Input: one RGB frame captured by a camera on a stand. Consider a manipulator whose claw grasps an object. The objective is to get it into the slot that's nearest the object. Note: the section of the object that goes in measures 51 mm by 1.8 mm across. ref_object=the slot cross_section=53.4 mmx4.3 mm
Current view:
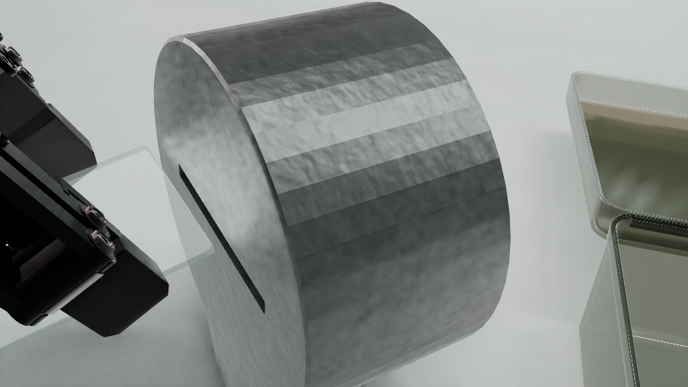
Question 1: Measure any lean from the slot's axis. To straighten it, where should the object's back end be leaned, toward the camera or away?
It should be leaned toward the camera.
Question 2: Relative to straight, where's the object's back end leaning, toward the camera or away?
It's leaning away from the camera.
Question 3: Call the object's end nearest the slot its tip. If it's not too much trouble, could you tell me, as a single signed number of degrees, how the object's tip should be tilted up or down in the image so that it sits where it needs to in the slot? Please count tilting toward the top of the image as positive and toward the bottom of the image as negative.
-8°
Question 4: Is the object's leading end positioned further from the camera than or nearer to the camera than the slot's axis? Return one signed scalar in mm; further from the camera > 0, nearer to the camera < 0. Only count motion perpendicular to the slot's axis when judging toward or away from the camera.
+17.4
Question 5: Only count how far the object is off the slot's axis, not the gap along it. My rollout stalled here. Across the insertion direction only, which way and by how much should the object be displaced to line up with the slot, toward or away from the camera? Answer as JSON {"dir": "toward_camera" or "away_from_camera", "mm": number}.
{"dir": "toward_camera", "mm": 17.4}
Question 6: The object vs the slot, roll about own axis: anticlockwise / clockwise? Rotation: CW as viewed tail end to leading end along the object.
Anticlockwise
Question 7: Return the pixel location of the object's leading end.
(178, 193)
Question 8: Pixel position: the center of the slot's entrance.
(217, 231)
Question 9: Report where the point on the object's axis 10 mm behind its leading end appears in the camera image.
(141, 208)
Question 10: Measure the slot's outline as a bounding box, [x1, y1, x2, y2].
[178, 162, 265, 315]
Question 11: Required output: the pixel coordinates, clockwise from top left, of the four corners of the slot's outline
(178, 162), (265, 302), (265, 315), (179, 175)
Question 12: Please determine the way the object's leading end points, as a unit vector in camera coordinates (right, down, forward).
[0.85, -0.41, 0.33]
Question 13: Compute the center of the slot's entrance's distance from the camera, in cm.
16.7 cm
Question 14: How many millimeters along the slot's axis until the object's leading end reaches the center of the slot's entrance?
2.5 mm
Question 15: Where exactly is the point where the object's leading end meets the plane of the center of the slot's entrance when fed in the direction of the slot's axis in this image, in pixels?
(187, 190)
